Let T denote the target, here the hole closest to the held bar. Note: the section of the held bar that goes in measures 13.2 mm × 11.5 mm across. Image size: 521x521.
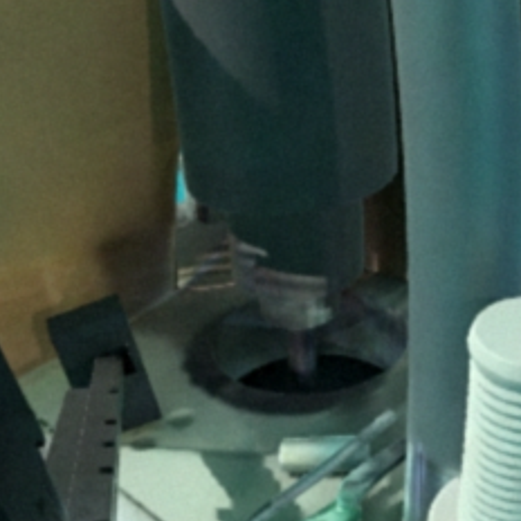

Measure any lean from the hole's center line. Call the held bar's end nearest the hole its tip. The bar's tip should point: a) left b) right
a
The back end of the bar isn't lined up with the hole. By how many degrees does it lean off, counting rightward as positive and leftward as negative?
-7°
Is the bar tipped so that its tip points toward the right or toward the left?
Its tip points toward the right.
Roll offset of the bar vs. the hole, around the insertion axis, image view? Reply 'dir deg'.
cw 15
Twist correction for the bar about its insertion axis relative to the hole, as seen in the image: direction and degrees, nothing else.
counterclockwise 15°
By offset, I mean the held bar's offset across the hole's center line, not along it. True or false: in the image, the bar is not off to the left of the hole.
False
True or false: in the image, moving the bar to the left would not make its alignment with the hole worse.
False
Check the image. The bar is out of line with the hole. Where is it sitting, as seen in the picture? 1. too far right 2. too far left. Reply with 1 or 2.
2
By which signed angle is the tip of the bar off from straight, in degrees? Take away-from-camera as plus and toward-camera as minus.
+18°
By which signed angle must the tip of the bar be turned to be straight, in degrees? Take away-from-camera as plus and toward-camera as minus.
-18°
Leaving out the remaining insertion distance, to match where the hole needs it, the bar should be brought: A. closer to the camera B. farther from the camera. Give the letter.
B
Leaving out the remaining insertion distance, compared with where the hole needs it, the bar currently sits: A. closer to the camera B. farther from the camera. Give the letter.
A
